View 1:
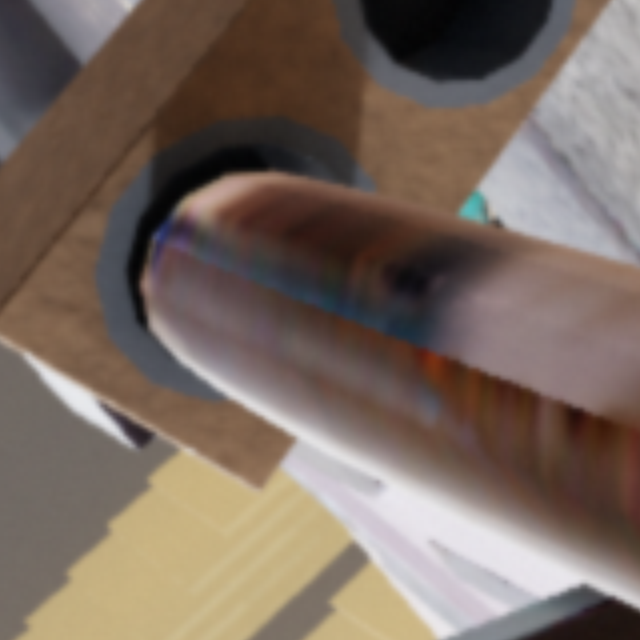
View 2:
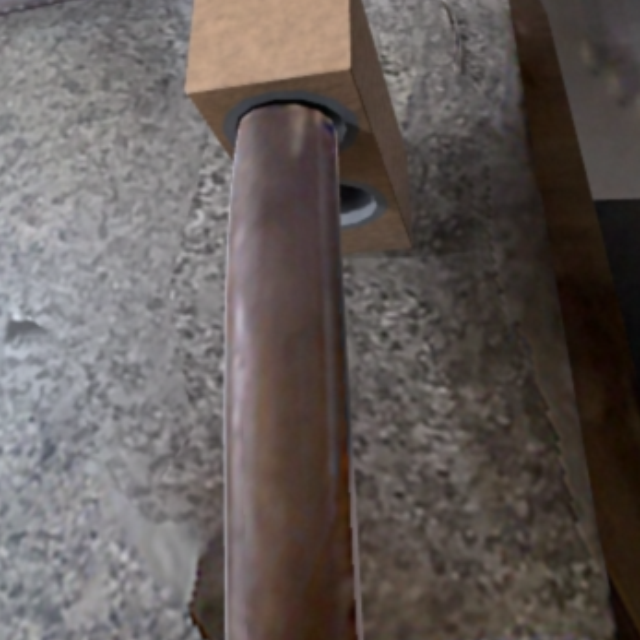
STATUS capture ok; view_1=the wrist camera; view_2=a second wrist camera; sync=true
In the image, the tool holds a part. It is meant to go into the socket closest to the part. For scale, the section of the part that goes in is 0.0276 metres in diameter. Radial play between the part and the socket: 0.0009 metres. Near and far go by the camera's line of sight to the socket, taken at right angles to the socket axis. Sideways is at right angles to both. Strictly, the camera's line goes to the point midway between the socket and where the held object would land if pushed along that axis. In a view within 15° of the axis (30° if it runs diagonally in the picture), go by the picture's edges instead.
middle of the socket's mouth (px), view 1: (248, 257)
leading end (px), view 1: (245, 271)
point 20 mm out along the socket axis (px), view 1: (309, 284)
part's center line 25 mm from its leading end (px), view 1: (323, 303)
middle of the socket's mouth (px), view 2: (290, 130)
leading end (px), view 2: (287, 129)
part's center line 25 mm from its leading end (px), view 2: (285, 215)
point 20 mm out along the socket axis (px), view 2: (289, 197)
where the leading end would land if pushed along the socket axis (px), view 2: (287, 127)
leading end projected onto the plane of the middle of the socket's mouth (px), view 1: (243, 270)
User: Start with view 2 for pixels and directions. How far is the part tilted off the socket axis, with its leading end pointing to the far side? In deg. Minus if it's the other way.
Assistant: -0.2
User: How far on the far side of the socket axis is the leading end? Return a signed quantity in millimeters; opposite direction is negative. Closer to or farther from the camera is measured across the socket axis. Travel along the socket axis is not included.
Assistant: -1
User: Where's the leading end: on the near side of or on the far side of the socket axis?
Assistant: near side
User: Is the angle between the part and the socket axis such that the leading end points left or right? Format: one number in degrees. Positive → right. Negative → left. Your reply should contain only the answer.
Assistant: -0.5
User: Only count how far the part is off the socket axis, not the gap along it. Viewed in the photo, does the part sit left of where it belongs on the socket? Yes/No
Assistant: Yes
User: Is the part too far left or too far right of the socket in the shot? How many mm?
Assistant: Left, 1 mm
